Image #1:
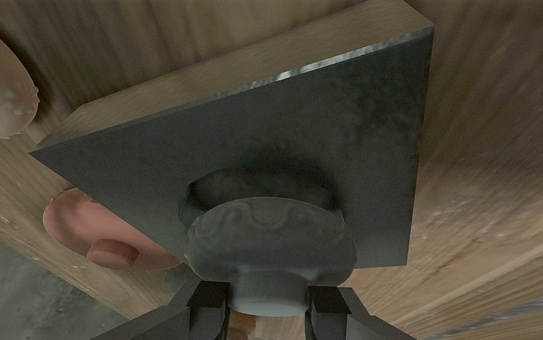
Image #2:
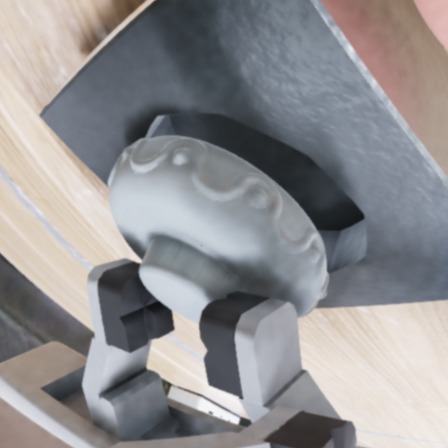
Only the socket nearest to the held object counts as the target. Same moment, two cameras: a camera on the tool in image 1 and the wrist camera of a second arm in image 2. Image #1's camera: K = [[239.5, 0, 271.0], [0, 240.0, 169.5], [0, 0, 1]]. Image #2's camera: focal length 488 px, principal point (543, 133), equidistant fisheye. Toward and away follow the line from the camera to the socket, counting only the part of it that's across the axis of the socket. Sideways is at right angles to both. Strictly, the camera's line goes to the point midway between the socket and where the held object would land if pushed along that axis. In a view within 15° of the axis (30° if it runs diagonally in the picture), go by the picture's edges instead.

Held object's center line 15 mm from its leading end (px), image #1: (269, 272)
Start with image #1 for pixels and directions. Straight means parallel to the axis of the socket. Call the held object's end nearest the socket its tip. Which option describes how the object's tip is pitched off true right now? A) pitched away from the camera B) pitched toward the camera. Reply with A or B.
B
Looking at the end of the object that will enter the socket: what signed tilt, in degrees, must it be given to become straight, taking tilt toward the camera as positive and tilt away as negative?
-4°
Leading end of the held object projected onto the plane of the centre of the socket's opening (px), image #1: (272, 225)
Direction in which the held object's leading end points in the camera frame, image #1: [0.05, -0.77, 0.64]
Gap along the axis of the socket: 3 mm
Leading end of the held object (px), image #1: (271, 232)
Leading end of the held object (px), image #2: (227, 213)
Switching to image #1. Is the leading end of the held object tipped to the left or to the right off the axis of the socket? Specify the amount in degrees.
1° left
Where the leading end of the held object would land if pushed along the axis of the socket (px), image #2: (232, 203)
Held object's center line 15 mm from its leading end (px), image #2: (203, 261)
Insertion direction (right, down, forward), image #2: [0.03, -0.71, 0.71]
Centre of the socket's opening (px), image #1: (259, 223)
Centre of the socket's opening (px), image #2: (248, 206)
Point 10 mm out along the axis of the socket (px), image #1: (257, 247)
